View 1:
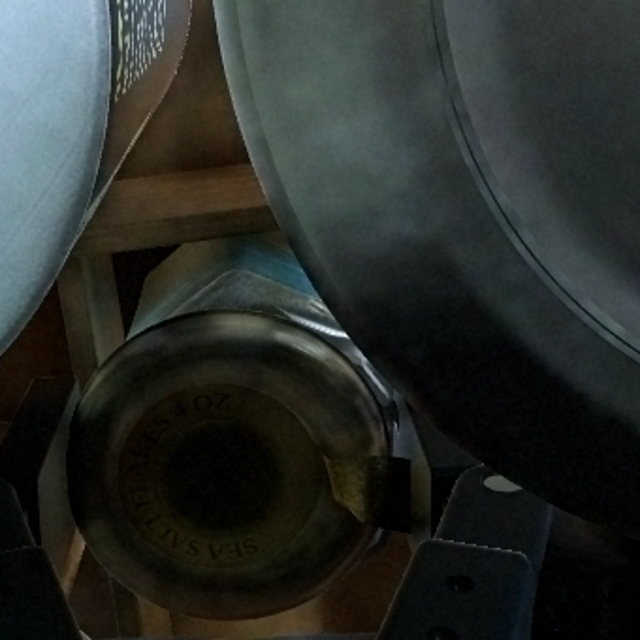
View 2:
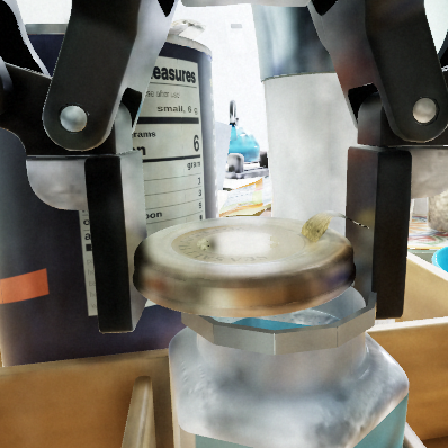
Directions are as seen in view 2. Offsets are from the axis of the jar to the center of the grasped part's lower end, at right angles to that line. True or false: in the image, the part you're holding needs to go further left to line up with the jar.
False
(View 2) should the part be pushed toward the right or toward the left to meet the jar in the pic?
toward the right
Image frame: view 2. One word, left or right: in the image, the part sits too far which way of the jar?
left
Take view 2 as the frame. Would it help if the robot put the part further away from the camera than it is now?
No
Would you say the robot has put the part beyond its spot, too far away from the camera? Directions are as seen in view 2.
Yes
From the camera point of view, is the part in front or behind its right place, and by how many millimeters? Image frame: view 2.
Behind, 3 mm
